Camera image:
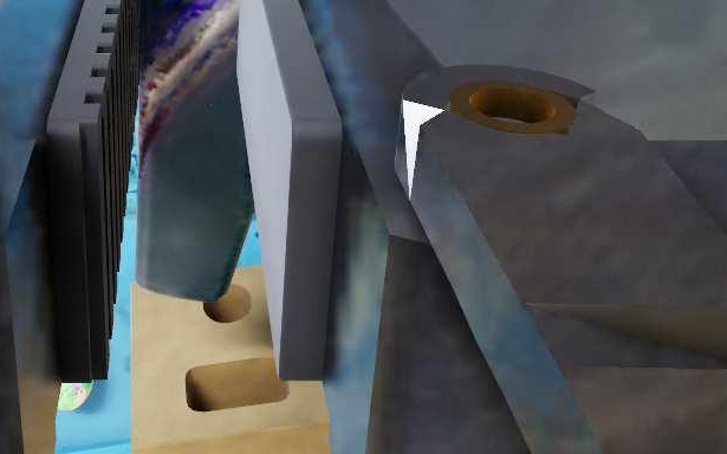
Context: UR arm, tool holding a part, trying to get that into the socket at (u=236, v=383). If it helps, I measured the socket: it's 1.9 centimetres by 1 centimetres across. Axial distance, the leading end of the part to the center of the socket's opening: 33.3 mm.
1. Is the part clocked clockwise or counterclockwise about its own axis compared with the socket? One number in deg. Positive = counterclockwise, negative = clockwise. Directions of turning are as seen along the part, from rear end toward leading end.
-5.4

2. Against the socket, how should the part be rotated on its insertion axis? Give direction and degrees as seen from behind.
Anticlockwise 5.4°

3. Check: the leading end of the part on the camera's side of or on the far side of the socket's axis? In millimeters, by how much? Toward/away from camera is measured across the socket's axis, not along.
4.9 mm to the camera's side

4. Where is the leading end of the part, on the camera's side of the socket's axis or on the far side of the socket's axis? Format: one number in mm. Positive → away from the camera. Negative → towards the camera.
-4.9

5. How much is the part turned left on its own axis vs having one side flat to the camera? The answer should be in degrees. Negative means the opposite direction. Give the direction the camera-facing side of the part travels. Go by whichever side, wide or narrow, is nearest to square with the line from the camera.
2.1

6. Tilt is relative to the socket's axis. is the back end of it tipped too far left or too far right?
right

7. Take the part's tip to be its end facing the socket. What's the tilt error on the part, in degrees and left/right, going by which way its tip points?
7.7° left

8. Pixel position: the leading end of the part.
[191, 287]

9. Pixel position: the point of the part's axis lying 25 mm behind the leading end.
[191, 167]

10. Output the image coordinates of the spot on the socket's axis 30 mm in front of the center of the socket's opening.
[217, 273]

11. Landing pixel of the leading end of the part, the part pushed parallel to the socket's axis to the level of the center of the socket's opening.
[216, 411]
